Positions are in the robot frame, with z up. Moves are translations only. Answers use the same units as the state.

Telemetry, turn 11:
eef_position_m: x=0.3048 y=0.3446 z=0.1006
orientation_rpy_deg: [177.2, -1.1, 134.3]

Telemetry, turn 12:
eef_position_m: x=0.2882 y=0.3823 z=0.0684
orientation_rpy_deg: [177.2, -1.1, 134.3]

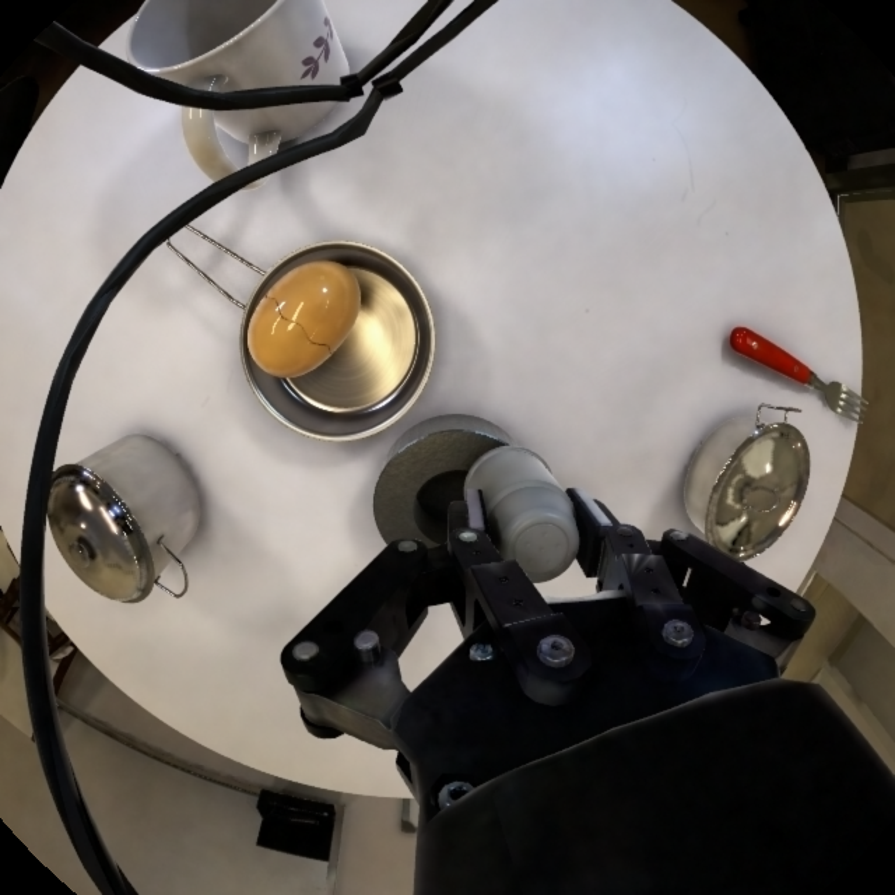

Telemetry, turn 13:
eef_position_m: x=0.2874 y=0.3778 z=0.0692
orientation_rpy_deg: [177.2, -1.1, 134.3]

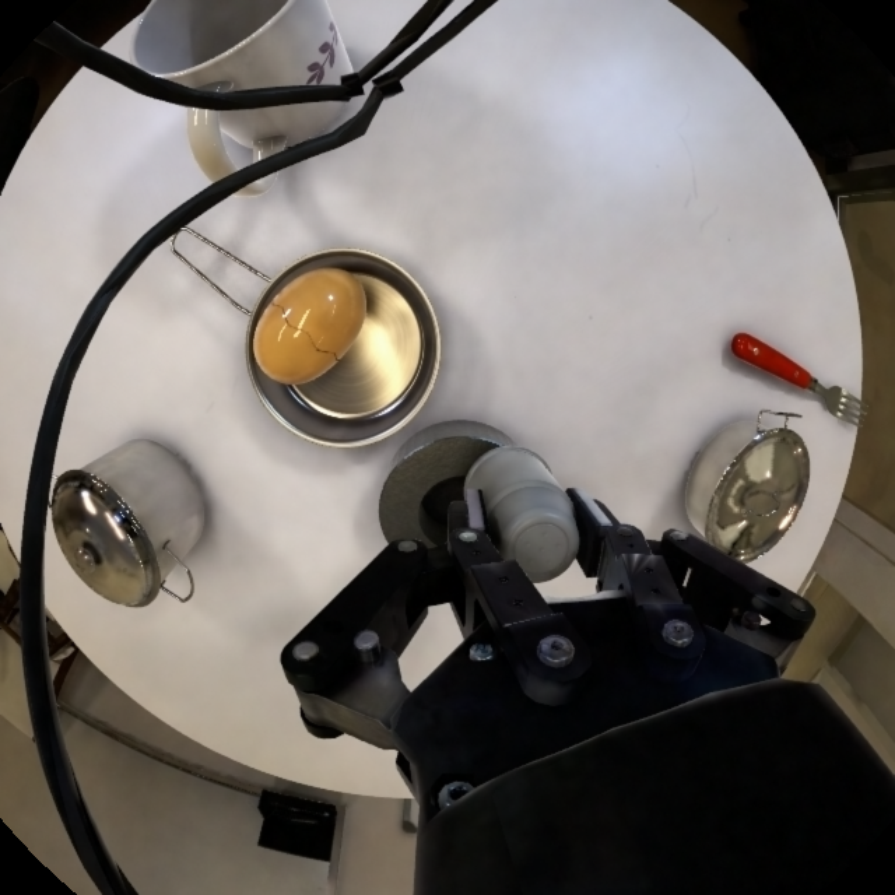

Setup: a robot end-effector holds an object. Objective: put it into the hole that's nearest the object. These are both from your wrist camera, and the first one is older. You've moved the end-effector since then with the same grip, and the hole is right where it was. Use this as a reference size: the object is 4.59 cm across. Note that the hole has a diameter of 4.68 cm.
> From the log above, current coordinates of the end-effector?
x=0.2874 y=0.3778 z=0.0692
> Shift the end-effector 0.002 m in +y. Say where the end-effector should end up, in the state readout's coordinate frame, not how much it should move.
x=0.2874 y=0.3798 z=0.0692
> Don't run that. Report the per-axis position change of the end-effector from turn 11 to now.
x=-0.0174 y=0.0332 z=-0.0314
